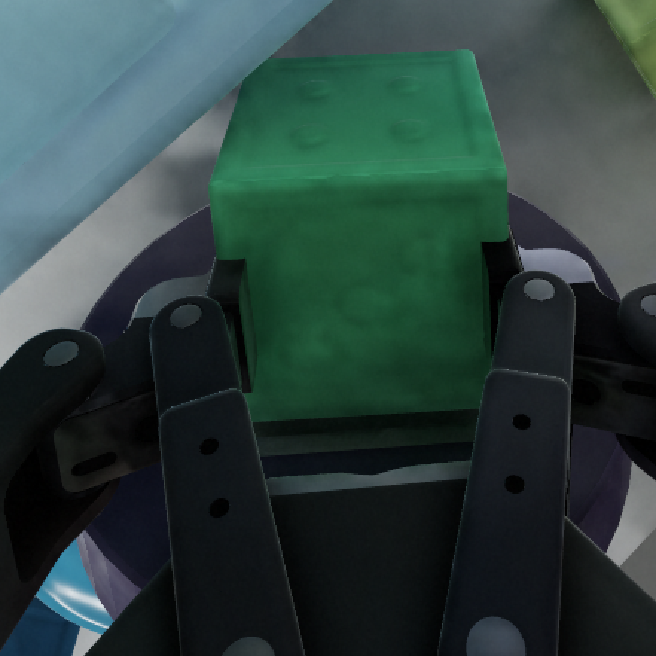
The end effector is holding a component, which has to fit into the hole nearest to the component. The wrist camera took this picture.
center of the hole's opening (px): [350, 324]
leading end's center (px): [373, 319]
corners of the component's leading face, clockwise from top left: [268, 249], [477, 238], [511, 411], [235, 427]
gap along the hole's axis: 4.6 mm
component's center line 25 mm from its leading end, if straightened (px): [367, 228]
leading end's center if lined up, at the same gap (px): [349, 308]
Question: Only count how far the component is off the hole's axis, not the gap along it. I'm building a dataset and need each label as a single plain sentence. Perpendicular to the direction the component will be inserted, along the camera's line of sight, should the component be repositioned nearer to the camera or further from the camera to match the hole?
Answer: It should be repositioned further from the camera.
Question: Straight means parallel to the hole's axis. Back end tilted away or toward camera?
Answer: away
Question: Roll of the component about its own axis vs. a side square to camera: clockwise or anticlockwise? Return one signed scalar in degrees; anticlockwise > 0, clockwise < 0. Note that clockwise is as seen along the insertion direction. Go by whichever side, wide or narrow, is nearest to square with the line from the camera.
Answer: -2
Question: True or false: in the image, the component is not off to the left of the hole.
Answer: True
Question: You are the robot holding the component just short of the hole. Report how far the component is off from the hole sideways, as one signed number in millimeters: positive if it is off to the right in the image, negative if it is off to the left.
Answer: +5.4 mm
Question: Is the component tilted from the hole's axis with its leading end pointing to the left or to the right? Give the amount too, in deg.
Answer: 1° left
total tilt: 3°
